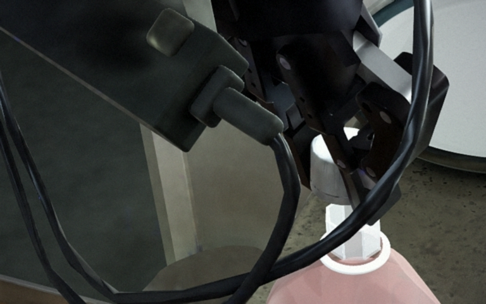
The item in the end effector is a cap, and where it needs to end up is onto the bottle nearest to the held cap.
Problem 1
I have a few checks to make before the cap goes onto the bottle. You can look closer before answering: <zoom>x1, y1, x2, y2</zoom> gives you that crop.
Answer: <zoom>260, 150, 380, 270</zoom>
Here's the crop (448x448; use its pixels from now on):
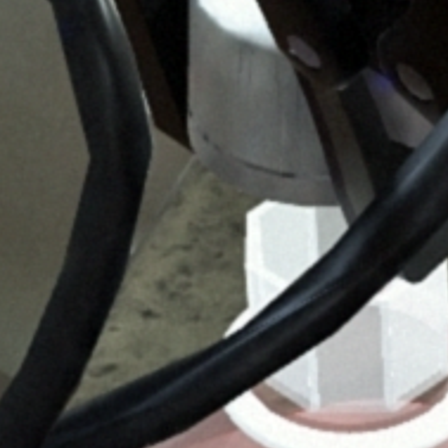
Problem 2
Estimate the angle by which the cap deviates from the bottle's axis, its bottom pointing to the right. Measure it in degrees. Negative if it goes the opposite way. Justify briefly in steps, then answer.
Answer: Bottom at (320, 130)
10 mm back along its center line: (322, 60)
If it were straight, that would be at (315, 64)
The difference has a component of 6.4 px to the right
At about 8.57 px/mm, that's 6.4 / 8.57 = 0.7 mm
Its top leans asin(0.7 / 10) = 4° that way, so its bottom points to the left
=> -4
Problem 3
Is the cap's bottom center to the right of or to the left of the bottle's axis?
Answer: Left
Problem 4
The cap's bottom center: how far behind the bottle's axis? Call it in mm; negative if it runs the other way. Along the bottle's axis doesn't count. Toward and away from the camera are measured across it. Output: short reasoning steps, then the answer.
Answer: Bottom at (320, 130), bottle at (346, 236)
Gap along the axis ≈ 8.8 mm
Pushed straight on, it lands at (324, 187)
Its miss has a component of 49.8 px away from the viewer
Scale that way ≈ 5.42 px/mm
Offset = 49.8 / 5.42 = 9.2 mm
=> +9.2
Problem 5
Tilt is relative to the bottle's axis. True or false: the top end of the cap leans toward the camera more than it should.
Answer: False
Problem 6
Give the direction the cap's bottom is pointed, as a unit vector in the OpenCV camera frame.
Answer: [0.03, 0.83, 0.55]
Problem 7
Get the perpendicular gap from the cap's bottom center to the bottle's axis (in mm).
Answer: 9.4 mm
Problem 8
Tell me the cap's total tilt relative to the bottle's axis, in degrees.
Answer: 6°
